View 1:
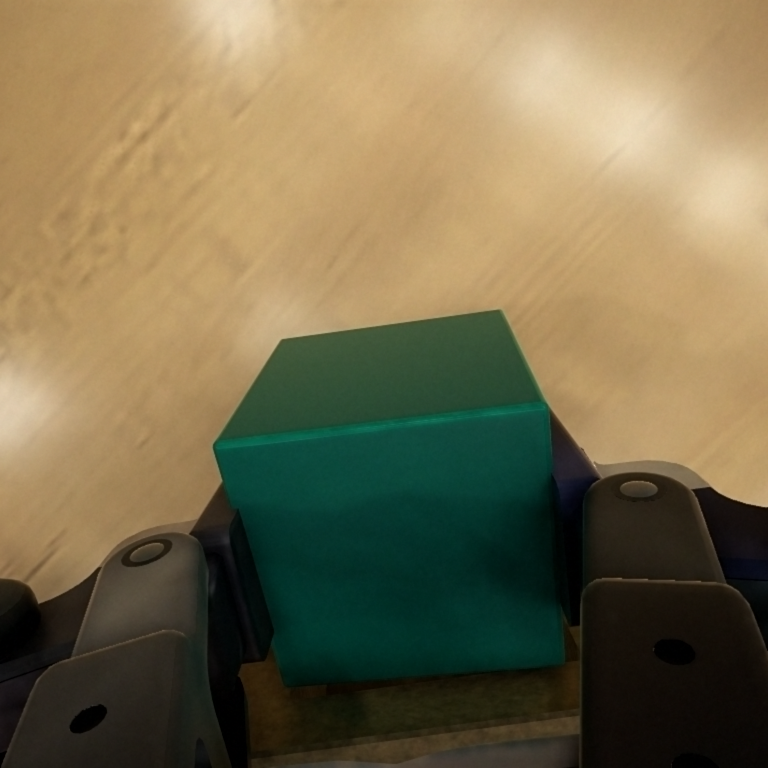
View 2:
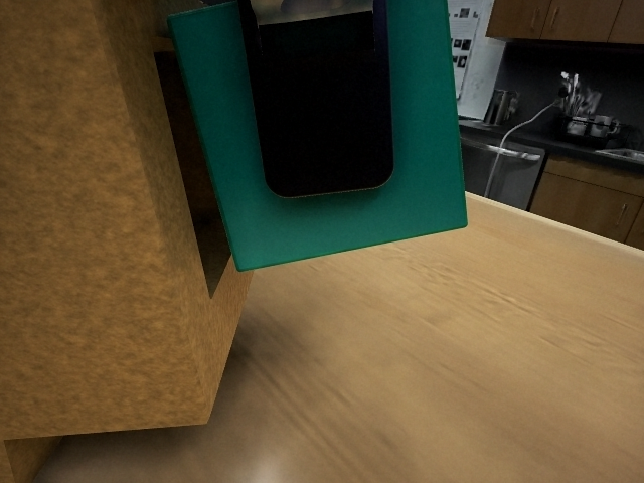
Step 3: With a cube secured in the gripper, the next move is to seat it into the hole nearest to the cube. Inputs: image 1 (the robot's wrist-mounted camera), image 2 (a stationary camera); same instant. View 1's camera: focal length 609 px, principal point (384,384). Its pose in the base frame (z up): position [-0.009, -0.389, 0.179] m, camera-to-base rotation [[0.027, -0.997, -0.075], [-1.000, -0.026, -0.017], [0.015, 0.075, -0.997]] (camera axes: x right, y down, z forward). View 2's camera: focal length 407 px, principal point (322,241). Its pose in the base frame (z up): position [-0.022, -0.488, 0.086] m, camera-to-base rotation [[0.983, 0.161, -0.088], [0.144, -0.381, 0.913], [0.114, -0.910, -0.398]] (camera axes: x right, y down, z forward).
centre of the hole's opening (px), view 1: (422,590)
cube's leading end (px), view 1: (420,581)
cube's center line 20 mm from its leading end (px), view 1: (406,492)
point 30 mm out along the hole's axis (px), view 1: (404,448)
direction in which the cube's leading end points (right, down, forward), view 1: [0.15, 0.92, 0.37]
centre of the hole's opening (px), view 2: (214,157)
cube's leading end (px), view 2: (228,146)
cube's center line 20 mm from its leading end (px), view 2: (315,128)
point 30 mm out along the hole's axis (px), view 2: (346,144)
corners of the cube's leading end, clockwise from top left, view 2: (162,12), (222,52), (262,217), (236,274)
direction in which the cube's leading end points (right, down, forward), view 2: [-0.98, 0.19, 0.04]
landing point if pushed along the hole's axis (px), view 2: (212,147)
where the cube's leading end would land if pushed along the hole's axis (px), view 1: (422,597)
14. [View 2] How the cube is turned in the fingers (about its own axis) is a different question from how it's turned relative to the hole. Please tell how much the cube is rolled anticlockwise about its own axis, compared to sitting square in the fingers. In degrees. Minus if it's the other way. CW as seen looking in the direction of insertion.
-2
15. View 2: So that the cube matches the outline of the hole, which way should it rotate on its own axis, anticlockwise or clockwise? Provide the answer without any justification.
anticlockwise
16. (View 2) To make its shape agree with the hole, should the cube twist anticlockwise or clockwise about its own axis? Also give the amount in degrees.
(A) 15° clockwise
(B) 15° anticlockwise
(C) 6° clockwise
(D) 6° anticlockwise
D
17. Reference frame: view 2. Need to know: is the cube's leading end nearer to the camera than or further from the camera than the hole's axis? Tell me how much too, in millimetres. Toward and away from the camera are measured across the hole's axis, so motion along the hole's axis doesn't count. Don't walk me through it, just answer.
0.2 mm nearer
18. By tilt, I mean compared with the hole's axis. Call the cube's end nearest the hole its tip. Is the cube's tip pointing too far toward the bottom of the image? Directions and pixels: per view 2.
Yes
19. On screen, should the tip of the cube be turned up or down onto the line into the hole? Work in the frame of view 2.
up
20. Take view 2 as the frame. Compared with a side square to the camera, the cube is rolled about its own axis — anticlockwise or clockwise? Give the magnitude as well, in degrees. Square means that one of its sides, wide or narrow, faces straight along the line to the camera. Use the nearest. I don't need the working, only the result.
2° anticlockwise
